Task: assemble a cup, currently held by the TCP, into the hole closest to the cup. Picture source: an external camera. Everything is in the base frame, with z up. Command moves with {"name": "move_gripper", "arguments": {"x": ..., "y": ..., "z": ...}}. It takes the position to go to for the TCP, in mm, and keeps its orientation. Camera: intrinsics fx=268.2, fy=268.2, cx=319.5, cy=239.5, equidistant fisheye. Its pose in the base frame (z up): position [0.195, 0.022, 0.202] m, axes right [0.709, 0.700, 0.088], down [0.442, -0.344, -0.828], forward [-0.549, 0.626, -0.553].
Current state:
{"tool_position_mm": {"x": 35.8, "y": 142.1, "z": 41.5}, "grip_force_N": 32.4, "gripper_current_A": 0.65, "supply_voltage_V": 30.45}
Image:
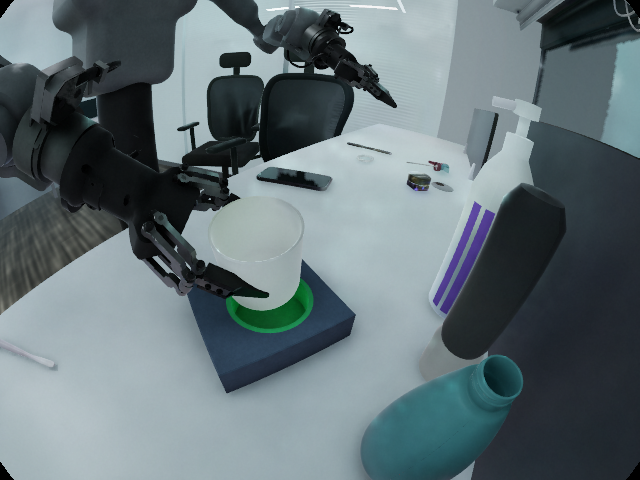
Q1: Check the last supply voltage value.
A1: 30.45 V

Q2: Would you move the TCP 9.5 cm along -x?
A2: {"name": "move_gripper", "arguments": {"x": -59.2, "y": 142.1, "z": 41.5}}
